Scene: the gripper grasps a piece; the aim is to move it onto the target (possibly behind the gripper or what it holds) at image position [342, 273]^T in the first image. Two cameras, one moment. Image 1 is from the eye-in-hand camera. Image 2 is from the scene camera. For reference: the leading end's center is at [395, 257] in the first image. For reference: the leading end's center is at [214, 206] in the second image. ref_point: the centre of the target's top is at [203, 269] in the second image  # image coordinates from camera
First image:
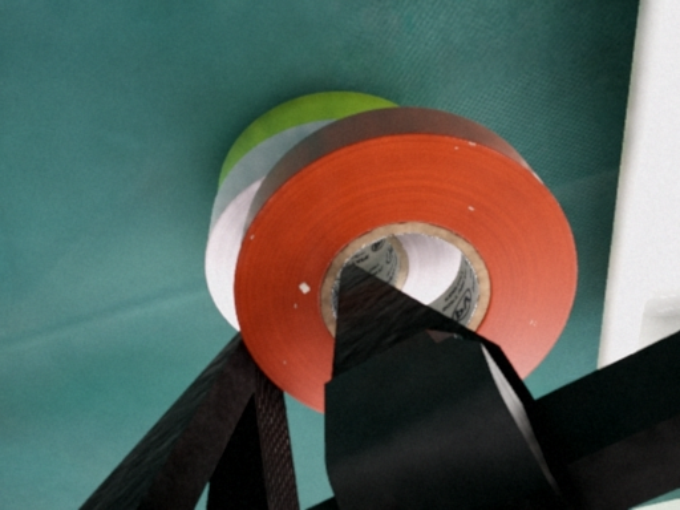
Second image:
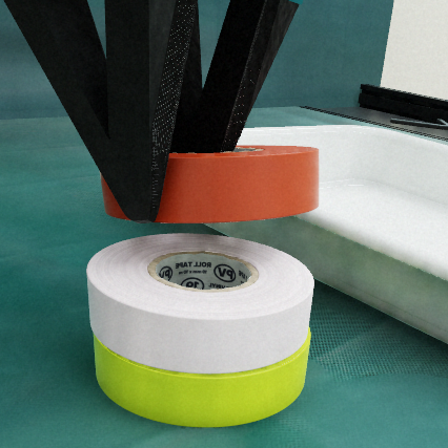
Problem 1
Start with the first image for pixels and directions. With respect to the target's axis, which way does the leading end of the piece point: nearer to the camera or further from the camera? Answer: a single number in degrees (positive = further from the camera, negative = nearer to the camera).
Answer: 11
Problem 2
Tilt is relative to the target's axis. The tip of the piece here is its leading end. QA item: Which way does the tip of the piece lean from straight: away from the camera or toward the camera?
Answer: The tip leans 11° away from the camera.
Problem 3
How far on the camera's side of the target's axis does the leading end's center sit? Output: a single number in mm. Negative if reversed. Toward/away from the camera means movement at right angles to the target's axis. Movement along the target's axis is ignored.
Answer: 16.0
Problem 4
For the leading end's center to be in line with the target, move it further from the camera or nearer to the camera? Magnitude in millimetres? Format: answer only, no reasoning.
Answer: Further, 16.0 mm
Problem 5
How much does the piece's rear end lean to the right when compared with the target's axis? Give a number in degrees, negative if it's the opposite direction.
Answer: 0
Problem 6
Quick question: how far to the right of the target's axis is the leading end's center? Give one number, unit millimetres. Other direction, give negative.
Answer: 14.4
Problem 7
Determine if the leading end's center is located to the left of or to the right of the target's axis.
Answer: Right
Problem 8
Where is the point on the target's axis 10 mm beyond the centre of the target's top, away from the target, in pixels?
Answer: [345, 297]
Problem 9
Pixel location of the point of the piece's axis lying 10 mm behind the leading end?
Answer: [400, 278]
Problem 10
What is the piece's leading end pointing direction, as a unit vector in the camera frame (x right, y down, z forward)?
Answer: [-0.03, -0.48, 0.87]
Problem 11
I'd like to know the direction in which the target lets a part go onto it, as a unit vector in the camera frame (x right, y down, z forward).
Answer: [-0.07, -0.63, 0.77]
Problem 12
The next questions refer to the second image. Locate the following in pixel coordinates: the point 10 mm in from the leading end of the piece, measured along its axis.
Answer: [212, 177]
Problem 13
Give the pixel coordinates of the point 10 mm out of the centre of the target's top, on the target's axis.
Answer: [204, 241]
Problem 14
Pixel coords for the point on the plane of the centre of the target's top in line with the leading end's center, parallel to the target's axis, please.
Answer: [212, 248]
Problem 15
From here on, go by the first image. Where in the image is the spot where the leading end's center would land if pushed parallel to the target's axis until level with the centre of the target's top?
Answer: [387, 219]
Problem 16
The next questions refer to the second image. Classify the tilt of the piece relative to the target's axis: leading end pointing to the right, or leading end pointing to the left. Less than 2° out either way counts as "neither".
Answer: Right
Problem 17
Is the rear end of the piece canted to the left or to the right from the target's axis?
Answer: Left
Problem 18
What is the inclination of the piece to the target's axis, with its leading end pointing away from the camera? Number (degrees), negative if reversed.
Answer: -9
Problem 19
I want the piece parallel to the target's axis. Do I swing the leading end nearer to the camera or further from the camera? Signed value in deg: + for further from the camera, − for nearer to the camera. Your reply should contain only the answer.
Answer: 9
